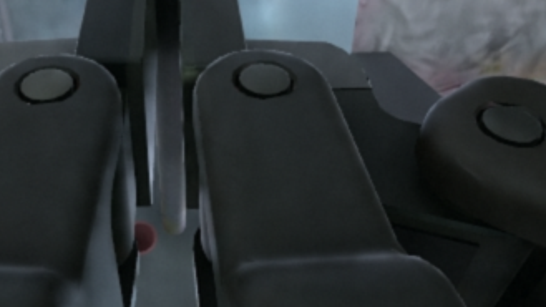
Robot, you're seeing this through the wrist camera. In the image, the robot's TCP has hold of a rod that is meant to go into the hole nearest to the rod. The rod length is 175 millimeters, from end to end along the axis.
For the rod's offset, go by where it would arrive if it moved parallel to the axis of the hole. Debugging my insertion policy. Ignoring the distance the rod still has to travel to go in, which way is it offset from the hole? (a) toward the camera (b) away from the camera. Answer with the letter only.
b

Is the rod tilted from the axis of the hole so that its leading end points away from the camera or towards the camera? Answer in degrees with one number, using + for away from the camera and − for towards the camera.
-1
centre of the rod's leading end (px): (174, 225)
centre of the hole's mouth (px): (139, 237)
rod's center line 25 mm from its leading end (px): (172, 175)
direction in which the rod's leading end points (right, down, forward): [0.01, 0.56, 0.83]
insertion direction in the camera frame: [0.01, 0.54, 0.84]
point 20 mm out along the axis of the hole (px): (132, 200)
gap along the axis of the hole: 1 mm
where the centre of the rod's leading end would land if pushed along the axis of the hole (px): (174, 226)
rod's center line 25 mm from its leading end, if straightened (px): (171, 176)
